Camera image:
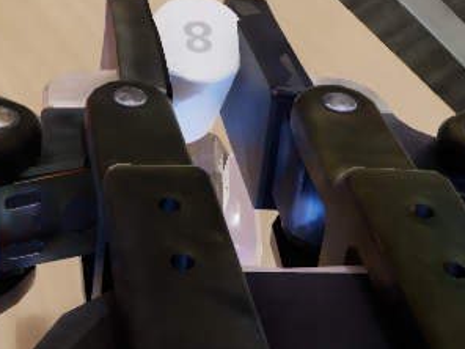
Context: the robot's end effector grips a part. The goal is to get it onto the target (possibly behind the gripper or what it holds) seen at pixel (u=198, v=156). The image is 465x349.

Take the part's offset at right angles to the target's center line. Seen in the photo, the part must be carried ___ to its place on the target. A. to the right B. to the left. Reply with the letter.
A
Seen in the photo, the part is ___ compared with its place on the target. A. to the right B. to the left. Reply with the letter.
B
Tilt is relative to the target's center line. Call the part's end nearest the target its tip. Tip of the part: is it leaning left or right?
Left.
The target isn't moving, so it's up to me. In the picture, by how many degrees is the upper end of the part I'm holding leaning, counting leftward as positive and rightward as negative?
-12°
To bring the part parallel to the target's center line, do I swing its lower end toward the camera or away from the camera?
Toward
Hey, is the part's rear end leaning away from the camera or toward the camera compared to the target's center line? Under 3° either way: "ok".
Toward
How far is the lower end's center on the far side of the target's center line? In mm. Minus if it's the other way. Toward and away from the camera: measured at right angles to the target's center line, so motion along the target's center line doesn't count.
-2.8
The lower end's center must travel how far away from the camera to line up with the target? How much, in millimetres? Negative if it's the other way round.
2.8
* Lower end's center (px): (173, 101)
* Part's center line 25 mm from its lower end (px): (195, 43)
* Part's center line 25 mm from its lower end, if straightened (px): (164, 34)
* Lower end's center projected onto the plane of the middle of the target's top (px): (181, 168)
